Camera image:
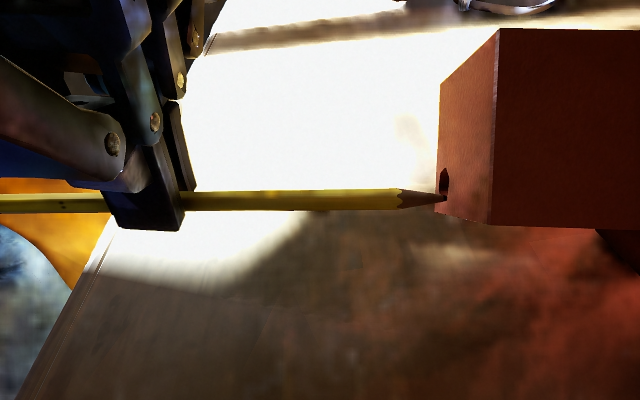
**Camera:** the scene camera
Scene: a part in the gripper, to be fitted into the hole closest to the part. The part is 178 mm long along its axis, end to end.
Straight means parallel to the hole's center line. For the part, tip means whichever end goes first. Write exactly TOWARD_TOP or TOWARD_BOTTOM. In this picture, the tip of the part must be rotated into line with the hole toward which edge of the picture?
TOWARD_BOTTOM

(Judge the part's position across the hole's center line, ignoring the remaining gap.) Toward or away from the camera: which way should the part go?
Away from the camera

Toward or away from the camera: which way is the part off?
Toward the camera

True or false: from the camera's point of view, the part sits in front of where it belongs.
True

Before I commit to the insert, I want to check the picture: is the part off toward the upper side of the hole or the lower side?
It's off toward the lower side in the picture.

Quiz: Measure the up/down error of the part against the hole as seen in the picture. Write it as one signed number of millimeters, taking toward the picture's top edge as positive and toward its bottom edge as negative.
-5 mm

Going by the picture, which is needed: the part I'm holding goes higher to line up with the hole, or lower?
higher

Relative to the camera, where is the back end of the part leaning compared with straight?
Away from the camera
